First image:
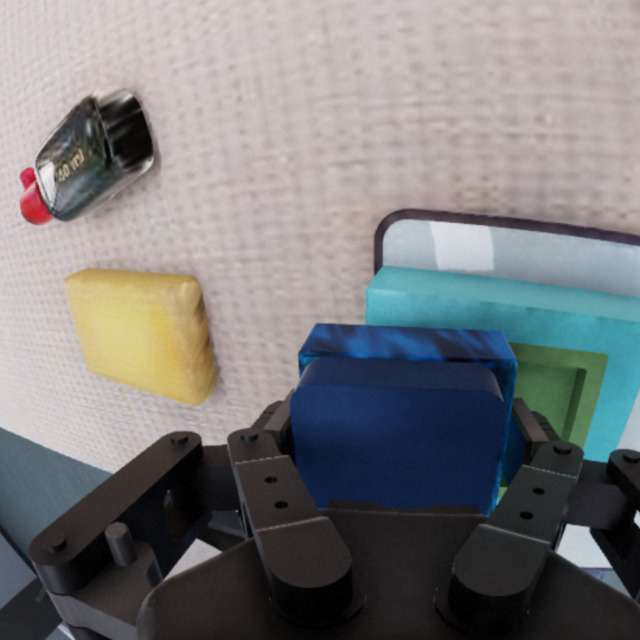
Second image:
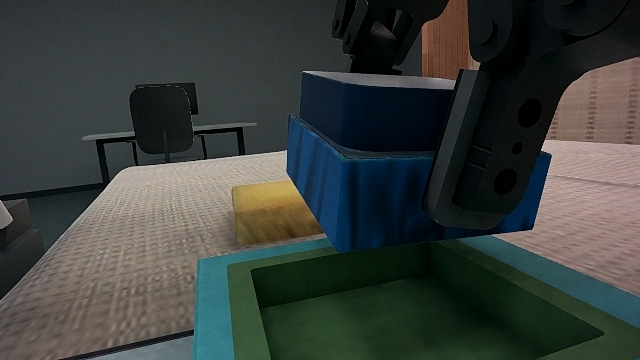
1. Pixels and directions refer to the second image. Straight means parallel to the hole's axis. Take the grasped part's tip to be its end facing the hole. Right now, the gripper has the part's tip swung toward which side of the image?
Left
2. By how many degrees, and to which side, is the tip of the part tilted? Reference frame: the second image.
9° to the left
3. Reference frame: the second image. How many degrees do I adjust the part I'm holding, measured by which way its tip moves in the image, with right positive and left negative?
9°
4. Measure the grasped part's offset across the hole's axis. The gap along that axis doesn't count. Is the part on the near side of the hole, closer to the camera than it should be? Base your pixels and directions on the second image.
No
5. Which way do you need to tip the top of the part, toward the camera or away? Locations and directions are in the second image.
away
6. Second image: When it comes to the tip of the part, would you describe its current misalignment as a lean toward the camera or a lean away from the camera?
Away
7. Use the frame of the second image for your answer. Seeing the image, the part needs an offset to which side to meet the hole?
The left
